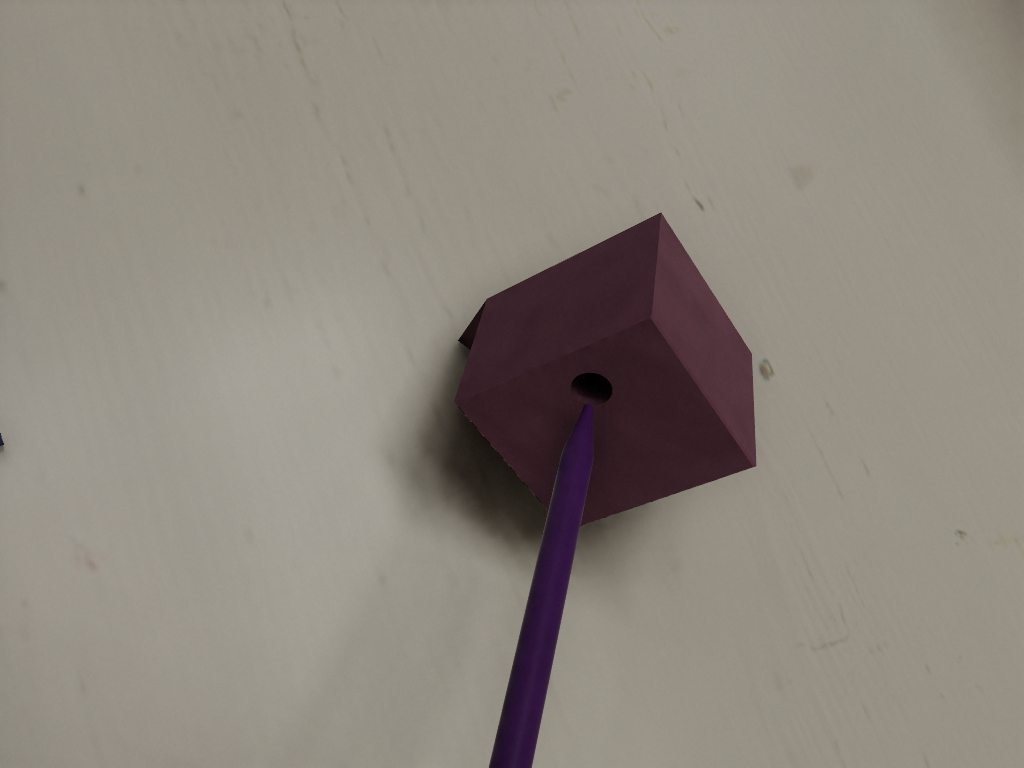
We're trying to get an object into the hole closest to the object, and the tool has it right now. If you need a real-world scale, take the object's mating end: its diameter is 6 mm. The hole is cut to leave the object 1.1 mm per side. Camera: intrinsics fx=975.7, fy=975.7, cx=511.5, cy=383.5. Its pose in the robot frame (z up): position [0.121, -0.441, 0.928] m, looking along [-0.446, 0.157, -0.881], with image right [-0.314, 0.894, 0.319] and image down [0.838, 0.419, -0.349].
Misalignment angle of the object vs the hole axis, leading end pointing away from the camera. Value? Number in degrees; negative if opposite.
-5

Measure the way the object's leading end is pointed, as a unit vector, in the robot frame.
[-0.95, 0.00, -0.30]

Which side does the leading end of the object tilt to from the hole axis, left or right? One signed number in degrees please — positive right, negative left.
+2

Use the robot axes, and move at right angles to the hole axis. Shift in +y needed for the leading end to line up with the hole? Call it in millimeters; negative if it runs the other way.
0

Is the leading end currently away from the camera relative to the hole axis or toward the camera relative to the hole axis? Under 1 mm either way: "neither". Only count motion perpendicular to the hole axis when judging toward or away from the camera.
neither

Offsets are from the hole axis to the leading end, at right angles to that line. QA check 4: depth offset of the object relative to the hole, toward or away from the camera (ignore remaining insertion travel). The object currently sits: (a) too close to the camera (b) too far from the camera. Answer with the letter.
b

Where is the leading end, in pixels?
(588, 406)

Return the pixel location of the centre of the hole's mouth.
(591, 389)

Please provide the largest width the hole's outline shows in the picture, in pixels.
42 px

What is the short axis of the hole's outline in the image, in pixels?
32 px

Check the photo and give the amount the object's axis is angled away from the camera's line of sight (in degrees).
46°

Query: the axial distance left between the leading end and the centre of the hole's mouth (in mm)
4 mm

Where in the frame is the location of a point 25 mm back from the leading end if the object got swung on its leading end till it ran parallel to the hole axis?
(573, 498)

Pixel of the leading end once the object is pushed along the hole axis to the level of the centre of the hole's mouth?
(590, 391)

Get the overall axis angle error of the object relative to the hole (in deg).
6°
